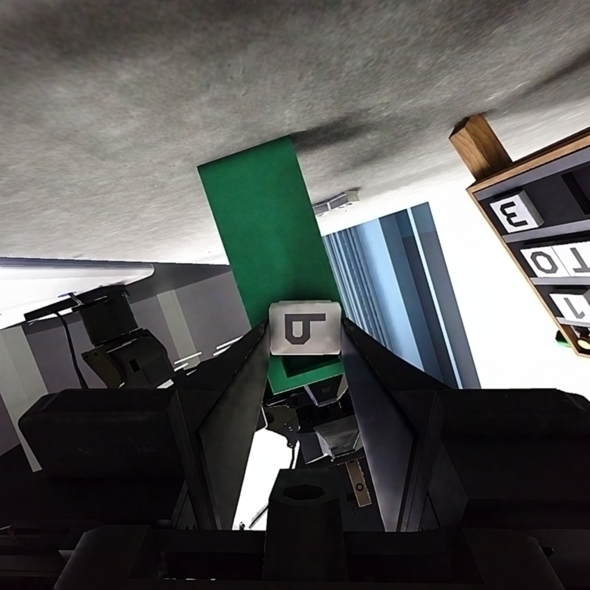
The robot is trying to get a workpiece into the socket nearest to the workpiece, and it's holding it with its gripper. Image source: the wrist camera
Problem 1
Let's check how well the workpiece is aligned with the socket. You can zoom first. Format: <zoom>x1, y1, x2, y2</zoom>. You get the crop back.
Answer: <zoom>240, 250, 410, 420</zoom>
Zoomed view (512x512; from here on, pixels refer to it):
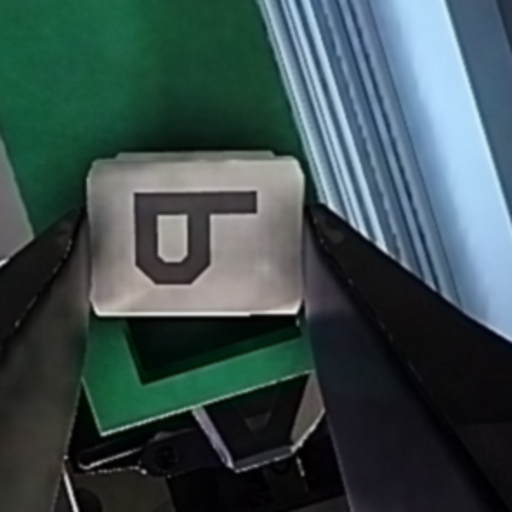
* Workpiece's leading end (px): (195, 223)
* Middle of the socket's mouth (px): (197, 285)
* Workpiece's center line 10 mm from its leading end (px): (196, 236)
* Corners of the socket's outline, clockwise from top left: (91, 234), (253, 183), (302, 336), (141, 385)
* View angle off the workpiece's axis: 10.4 degrees
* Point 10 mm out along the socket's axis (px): (197, 302)
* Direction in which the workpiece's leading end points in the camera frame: [0.03, -0.09, 1.00]
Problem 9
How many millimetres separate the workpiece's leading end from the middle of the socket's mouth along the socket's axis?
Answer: Unclear from nearly end-on: about 0 to 8 mm. A side view would help.
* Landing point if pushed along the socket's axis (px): (195, 219)
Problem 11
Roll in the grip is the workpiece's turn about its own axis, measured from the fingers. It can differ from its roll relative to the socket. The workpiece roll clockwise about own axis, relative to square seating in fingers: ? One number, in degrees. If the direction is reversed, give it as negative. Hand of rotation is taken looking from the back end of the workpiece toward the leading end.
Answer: 0.2
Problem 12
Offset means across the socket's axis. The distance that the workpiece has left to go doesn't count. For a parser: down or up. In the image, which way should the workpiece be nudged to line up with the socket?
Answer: down
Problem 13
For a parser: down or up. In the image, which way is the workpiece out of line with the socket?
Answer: up
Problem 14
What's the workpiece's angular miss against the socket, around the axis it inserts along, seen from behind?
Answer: 16.9 degrees clockwise
